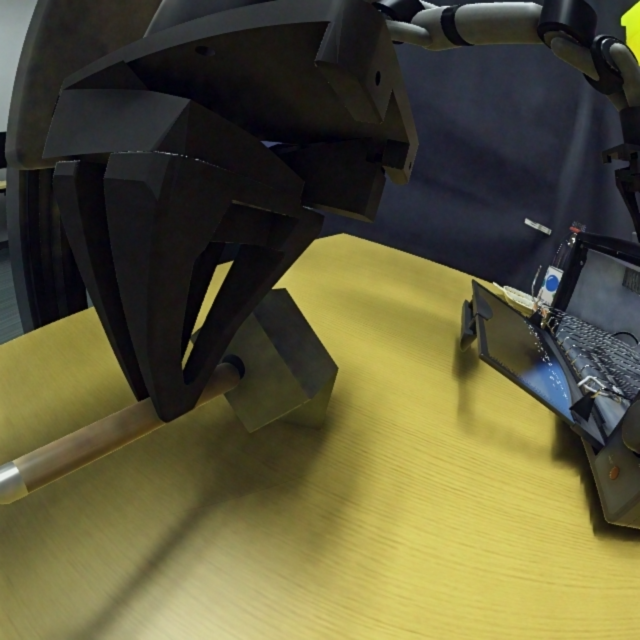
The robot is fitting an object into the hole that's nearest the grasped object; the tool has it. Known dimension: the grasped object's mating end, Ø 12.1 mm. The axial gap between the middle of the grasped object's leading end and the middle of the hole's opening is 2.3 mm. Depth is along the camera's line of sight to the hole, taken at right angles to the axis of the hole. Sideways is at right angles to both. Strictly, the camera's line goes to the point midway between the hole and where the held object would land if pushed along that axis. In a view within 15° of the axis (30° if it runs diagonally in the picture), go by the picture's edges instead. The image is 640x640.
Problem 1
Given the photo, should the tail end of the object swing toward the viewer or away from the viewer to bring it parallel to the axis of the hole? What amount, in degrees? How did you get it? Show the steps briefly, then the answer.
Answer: If it were straight, the object would be seen about 37° from end-on
It's seen about 39° from end-on
Its tail end leans 39 - 37 = 2° away from the viewer, so its leading end points toward the viewer
=> toward, 2 deg

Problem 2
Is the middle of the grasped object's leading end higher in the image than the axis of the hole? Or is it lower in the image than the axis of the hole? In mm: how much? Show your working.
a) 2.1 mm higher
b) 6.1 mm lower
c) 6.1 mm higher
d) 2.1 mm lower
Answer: Leading end at (230, 374), hole at (233, 367)
Gap along the axis ≈ 2.3 mm
Pushed straight in, it lands at (233, 373)
Its miss has a component of 4.7 px toward the bottom of the picture
Scale that way ≈ 2.19 px/mm
Offset = 4.7 / 2.19 = 2.1 mm
=> d

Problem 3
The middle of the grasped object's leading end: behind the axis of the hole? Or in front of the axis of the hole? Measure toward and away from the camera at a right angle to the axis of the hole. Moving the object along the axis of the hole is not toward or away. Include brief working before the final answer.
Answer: Leading end at (230, 374), hole at (233, 367)
Gap along the axis ≈ 2.3 mm
Pushed straight in, it lands at (233, 373)
Its miss has a component of 2.2 px away from the viewer
Scale that way ≈ 1.73 px/mm
Offset = 2.2 / 1.73 = 1.3 mm
=> behind

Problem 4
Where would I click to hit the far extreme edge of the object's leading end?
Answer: (221, 378)

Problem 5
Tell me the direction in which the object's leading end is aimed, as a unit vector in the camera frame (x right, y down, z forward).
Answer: [0.31, -0.13, 0.94]

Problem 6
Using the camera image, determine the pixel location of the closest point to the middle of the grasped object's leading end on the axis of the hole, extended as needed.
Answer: (230, 369)

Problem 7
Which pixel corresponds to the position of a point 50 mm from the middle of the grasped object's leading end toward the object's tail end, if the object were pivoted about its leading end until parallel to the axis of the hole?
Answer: (151, 414)
